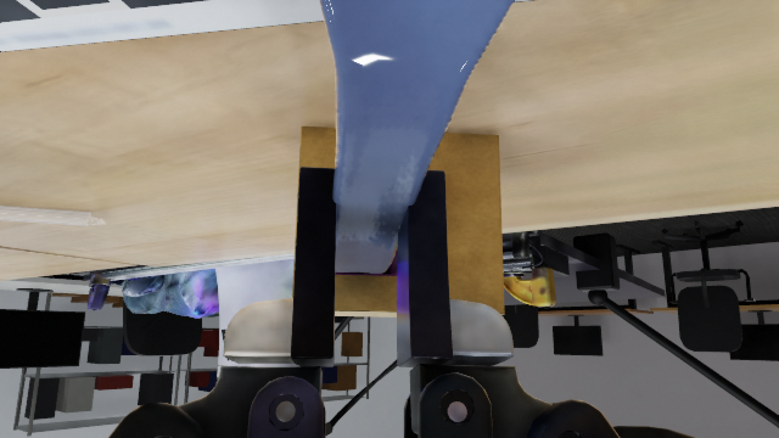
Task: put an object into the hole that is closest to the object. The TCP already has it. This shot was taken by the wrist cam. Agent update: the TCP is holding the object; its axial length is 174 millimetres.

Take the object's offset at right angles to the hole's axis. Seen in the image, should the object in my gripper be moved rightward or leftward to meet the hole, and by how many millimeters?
Rightward, 1.1 mm
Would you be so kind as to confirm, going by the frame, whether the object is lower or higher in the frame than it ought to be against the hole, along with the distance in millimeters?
Lower, 4.0 mm
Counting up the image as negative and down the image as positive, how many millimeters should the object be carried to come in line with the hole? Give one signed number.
-4.0 mm
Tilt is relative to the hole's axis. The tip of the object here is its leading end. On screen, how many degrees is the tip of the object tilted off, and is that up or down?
5.5°, down
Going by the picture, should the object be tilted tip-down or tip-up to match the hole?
tip-up
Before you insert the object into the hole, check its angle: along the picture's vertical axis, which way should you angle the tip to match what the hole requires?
Up
